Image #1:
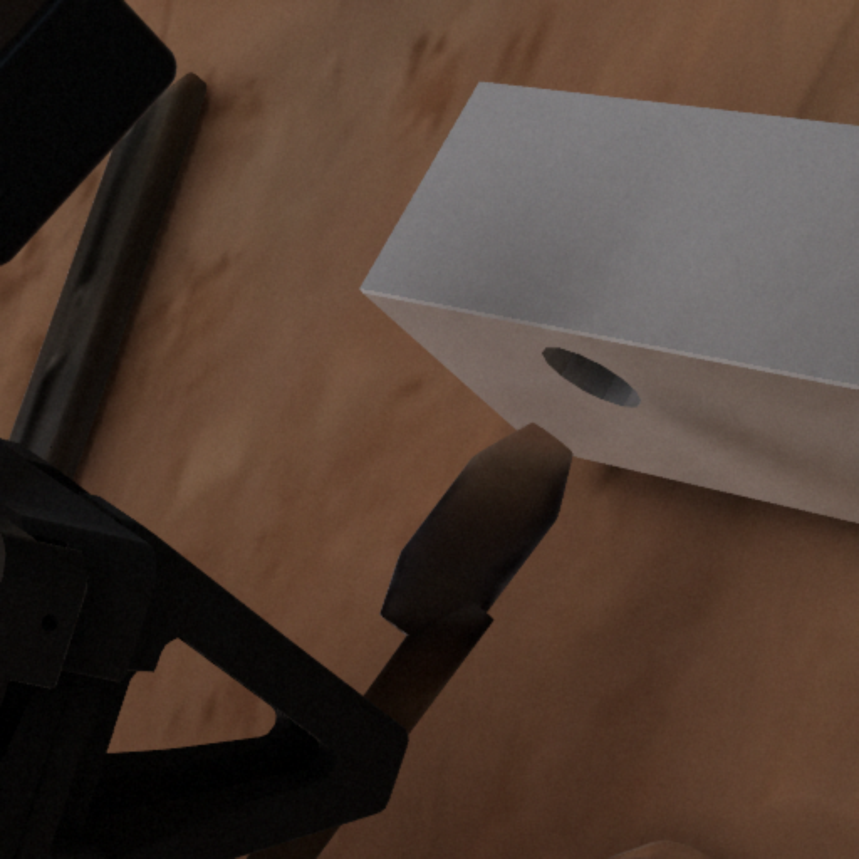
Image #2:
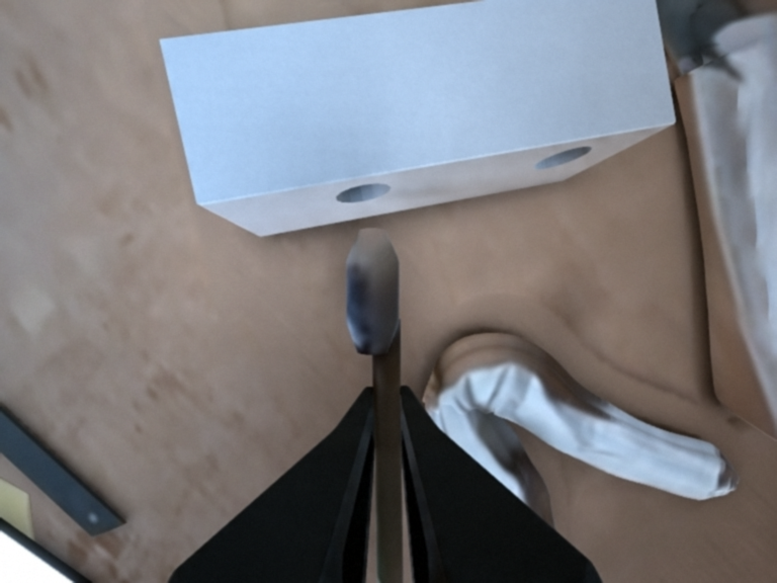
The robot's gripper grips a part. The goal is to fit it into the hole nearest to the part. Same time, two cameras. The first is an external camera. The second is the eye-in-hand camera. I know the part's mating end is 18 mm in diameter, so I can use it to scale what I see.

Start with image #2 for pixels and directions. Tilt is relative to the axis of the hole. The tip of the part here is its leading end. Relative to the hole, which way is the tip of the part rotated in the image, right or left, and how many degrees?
Right, 11 degrees

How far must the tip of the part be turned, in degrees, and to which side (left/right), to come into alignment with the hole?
11 degrees, left

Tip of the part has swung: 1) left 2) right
2

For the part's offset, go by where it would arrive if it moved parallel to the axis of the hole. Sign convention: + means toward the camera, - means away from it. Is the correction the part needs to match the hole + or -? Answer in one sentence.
The correction is -.

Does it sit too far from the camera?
No.
